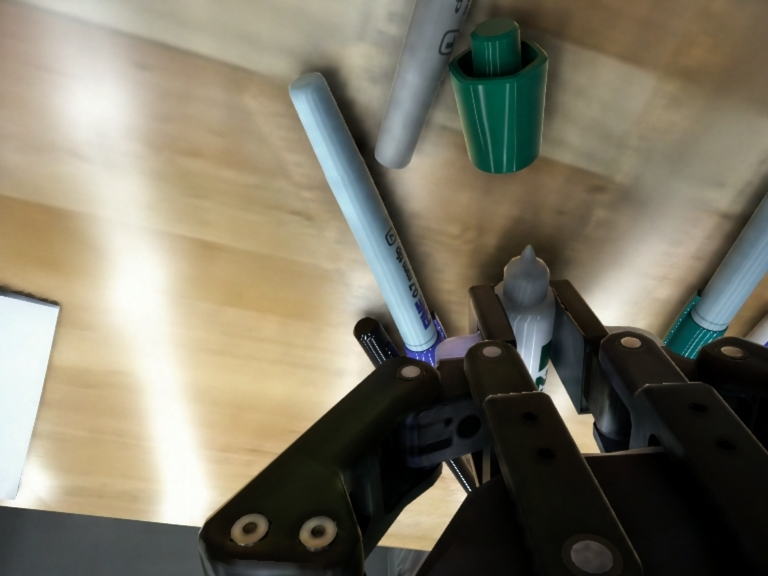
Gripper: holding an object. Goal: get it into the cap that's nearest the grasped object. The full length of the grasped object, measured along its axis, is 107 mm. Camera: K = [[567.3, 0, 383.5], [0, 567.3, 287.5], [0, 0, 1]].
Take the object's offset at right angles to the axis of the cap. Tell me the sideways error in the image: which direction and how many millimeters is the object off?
Right, 5 mm
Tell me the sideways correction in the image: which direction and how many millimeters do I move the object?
Left, 5 mm
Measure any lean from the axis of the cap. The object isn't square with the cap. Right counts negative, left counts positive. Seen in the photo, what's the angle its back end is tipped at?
7.0°
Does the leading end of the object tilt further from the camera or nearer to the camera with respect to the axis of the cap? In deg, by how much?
further, 10.9°
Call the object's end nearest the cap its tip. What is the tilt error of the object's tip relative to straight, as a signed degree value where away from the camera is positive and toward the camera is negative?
+10.9°
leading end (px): (529, 245)
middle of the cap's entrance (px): (504, 153)
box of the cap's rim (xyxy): [472, 135, 536, 171]
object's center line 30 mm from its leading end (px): (519, 334)
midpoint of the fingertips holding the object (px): (516, 311)
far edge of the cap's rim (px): (503, 135)
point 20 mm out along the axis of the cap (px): (508, 221)
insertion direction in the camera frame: [-0.20, -0.68, -0.70]
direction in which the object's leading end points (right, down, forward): [-0.06, -0.81, -0.59]
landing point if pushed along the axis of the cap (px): (526, 149)
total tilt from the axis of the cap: 12.9°
